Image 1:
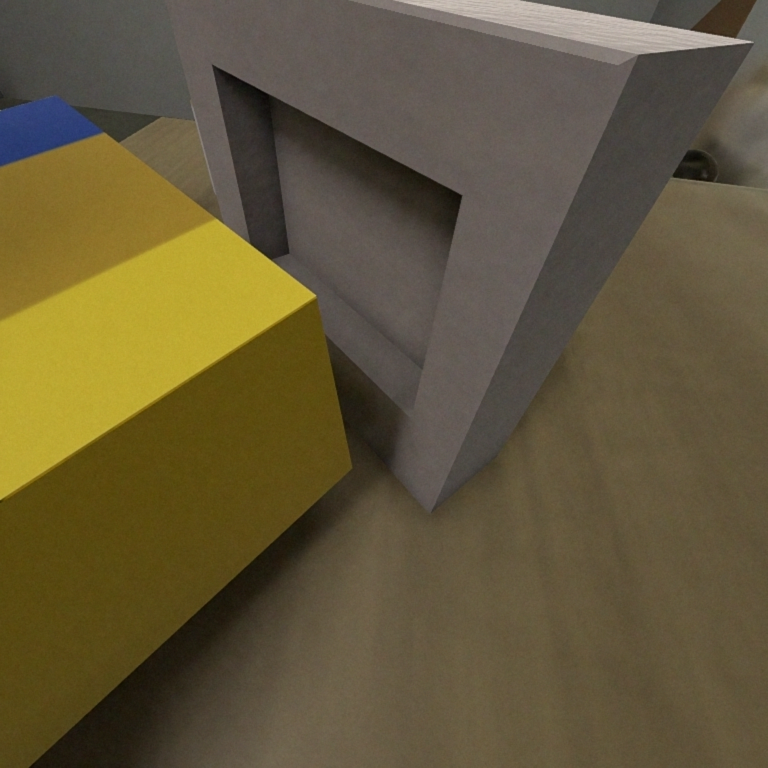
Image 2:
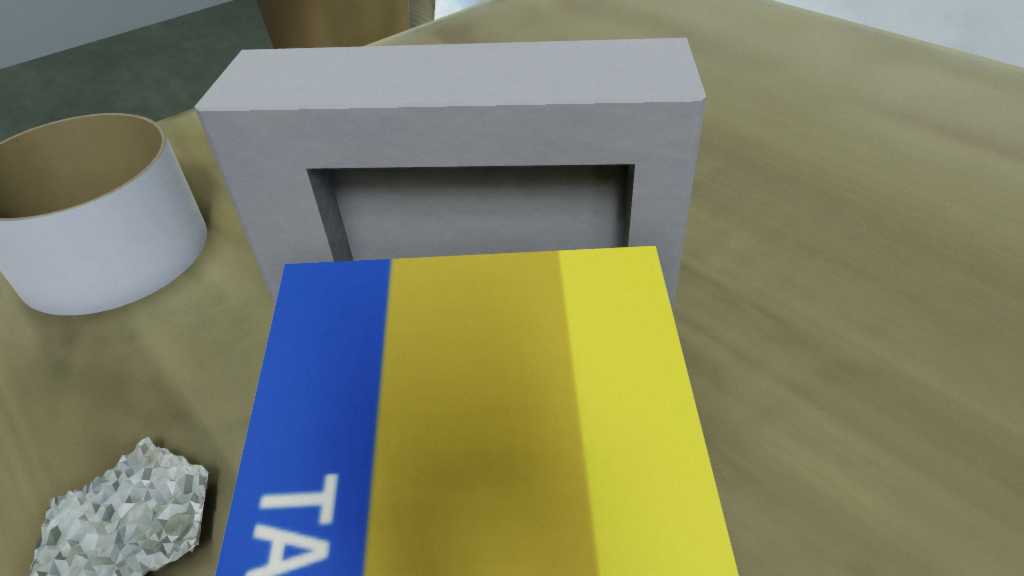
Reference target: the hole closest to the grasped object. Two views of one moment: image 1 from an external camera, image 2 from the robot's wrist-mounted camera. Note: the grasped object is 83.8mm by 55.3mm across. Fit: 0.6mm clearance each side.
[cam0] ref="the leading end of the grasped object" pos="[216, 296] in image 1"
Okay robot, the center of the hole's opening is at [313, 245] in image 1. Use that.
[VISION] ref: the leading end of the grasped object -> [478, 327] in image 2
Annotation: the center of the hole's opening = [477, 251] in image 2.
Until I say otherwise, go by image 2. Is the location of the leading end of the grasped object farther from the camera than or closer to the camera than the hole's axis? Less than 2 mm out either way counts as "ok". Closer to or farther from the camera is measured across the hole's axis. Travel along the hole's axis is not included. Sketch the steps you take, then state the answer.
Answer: Image 2: leading end at [478, 327], hole at [477, 251]
Image 1: leading end at [216, 296], hole at [313, 245]
Let g be the gap along the axis, d the offset away from image 2's camera, and s the offset to the right in image 2
s ≈ 3.1 mm
In image 2 it looks 19.3 mm out along the axis: 0.64 g + 0.76 d - 0.01 s = 19.3
In image 1 it looks 24.3 mm out along the axis: 0.9 g + 0.31 d - 0.32 s = 24.3
Solving: g = 27.2 mm, d = 2.5 mm
Final answer: farther
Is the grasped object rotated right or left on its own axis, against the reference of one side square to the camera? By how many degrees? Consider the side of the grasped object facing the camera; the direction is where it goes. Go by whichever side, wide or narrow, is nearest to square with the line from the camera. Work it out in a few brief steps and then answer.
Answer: Across its leading end, its midline runs from [314, 335] to [640, 319]
Square to the camera, that would run from [313, 331] to [639, 323]
So it's rolled about 3° left
Final answer: 3° left
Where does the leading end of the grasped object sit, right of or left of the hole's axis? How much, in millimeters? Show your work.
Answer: Leading end at [478, 327], hole at [477, 251]
Gap along the axis ≈ 27.5 mm
Pushed straight in, it lands at [486, 258]
Its miss has a component of 10.8 px right
Scale that way ≈ 3.5 px/mm
Offset = 10.8 / 3.5 = 3.1 mm
Final answer: 3.1 mm right
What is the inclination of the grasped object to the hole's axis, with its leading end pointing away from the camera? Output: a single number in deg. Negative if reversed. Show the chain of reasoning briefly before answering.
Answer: Leading end at [478, 327]
50 mm back along its center line: [481, 519]
If it were straight, that would be at [455, 505]
The difference has a component of 14.2 px farther from the camera
At about 2.45 px/mm, that's 14.2 / 2.45 = 5.8 mm
Its tail end leans asin(5.8 / 50) = 7° that way, so its leading end points closer to the camera
Final answer: -7
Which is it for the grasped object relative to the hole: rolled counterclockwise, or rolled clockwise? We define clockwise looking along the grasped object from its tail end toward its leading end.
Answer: clockwise
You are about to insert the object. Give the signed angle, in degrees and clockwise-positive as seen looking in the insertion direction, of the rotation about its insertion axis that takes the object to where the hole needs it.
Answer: -2°
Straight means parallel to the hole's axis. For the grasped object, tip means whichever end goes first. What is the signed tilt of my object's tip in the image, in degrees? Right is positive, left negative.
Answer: -7°
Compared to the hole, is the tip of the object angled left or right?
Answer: Left.
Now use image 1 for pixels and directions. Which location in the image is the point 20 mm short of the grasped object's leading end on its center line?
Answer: [129, 346]
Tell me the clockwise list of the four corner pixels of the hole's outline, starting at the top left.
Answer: [211, 64], [462, 195], [411, 418], [255, 265]
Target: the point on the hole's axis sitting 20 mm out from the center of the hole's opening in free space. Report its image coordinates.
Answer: [239, 269]
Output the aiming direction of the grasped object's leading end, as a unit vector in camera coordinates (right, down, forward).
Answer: [0.70, -0.59, 0.39]
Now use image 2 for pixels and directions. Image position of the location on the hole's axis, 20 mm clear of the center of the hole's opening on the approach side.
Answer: [469, 299]
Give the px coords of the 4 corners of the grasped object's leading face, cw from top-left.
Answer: [284, 264], [655, 245], [628, 376], [338, 391]
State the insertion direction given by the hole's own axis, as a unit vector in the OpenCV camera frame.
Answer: [0.06, -0.68, 0.73]
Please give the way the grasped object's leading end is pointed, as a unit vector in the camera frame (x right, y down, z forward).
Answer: [-0.05, -0.77, 0.64]
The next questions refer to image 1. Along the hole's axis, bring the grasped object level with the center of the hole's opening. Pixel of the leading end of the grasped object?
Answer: [320, 259]
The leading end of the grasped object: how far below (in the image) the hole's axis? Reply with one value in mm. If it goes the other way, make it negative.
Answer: +3.7
